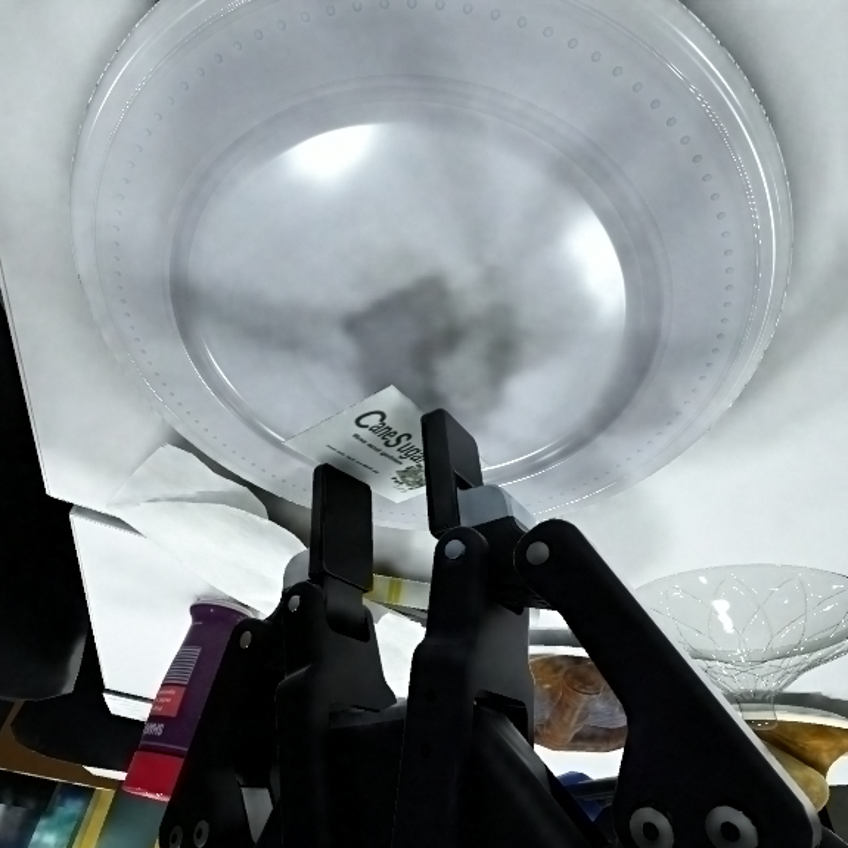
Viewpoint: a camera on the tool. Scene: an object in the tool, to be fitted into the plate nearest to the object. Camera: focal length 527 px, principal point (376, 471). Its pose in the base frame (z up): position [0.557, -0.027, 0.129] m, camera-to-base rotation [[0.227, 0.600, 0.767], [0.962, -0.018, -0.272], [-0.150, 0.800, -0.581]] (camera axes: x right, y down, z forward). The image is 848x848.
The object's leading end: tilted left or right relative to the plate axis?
Left
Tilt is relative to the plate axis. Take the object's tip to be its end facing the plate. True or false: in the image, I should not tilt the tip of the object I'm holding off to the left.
True
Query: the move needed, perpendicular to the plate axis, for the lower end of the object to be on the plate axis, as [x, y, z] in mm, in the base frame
[-16.2, 3.0, 0.0]
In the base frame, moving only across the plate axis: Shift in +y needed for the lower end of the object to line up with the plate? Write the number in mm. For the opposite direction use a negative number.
3.0
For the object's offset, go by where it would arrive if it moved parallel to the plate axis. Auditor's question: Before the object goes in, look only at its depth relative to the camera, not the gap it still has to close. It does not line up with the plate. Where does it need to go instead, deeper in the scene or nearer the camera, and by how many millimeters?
Nearer the camera, 16.3 mm
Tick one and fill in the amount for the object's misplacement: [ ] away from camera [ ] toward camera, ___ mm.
Away from camera, 16.3 mm
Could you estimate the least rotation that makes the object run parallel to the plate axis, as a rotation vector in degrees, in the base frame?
[12, -9, 0]
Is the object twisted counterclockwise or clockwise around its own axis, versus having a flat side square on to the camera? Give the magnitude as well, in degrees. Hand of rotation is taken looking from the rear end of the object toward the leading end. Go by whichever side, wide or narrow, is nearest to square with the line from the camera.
Counterclockwise, 32°
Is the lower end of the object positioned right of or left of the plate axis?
Right
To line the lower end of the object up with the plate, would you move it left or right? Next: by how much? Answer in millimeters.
Left, 2.2 mm
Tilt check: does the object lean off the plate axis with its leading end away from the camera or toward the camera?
Toward
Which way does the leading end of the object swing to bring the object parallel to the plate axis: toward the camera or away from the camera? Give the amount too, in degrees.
Away, 5°
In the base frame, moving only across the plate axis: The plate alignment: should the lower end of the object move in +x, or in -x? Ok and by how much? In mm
-x, 16.2 mm
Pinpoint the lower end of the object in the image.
(393, 453)
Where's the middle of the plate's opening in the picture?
(400, 370)
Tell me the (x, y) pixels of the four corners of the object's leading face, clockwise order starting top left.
(281, 441), (388, 381), (490, 464), (396, 503)
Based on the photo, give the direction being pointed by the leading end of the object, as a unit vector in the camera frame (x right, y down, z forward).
[-0.09, -0.86, 0.50]
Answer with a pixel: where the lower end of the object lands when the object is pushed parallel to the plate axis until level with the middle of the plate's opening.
(400, 408)
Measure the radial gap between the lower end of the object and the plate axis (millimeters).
16.5 mm
